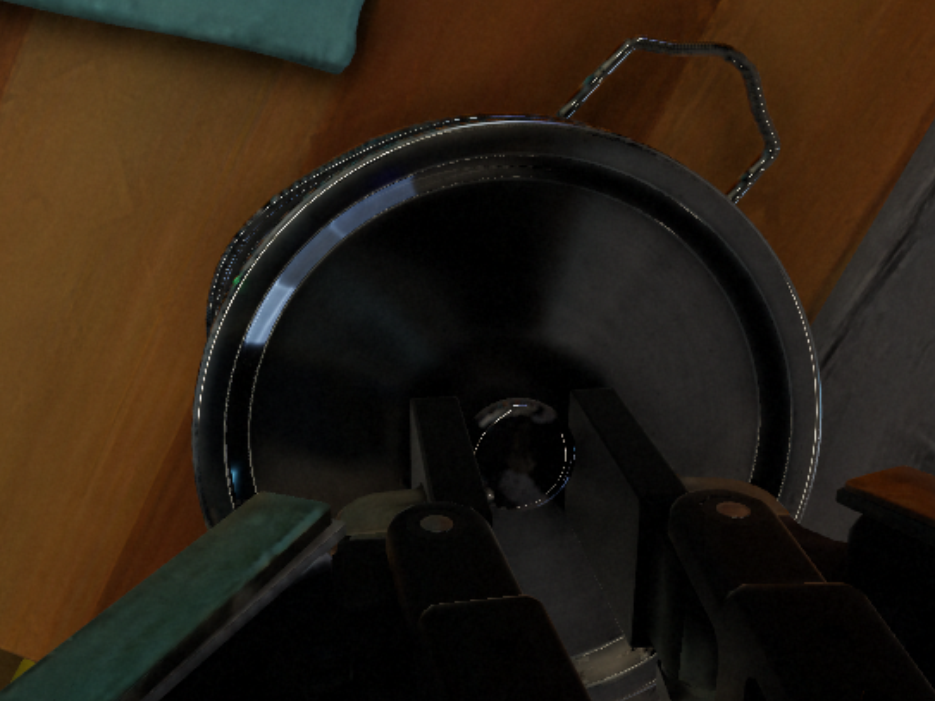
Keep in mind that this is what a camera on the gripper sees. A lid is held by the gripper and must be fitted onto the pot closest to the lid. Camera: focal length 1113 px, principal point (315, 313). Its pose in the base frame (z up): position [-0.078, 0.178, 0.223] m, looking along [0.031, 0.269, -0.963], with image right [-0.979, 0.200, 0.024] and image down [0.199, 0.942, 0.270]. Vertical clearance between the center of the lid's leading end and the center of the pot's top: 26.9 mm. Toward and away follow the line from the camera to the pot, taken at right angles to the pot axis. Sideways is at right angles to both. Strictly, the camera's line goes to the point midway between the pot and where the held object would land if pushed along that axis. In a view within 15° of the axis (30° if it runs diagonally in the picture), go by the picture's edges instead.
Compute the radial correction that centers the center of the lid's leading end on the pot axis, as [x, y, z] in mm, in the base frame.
[-1.1, 0.3, 0.0]
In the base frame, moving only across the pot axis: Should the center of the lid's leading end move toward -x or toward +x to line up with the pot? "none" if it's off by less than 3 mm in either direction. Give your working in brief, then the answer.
Move to the right ≈ 0.9 mm, along [-0.96, -0.28, 0.00]
Move away from the viewer ≈ 0.6 mm, along [-0.28, 0.96, 0.00]
x: 0.9 × -0.96 + 0.6 × -0.28 = -1.0 mm
So: none
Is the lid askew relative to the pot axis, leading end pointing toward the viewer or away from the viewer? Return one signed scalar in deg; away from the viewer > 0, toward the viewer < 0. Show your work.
If it were straight, the lid would be seen about 24° from end-on
It's seen about 20° from end-on
Its back end leans 24 - 20 = 4° toward the viewer, so its leading end points away from the viewer
So: 4
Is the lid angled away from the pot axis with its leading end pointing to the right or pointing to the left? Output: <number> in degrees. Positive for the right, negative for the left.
-2
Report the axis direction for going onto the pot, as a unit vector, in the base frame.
[0.00, 0.00, -1.00]
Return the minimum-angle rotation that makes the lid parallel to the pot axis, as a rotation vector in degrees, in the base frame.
[-4, 1, 0]
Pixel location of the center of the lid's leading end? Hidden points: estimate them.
(504, 433)
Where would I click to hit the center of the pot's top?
(482, 379)
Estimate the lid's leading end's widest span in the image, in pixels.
537
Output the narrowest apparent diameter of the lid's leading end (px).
507
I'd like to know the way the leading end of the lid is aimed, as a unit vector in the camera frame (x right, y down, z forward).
[-0.02, -0.19, 0.98]
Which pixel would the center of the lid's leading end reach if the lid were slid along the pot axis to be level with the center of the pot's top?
(476, 378)
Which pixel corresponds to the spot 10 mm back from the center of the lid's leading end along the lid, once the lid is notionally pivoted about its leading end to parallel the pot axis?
(516, 458)
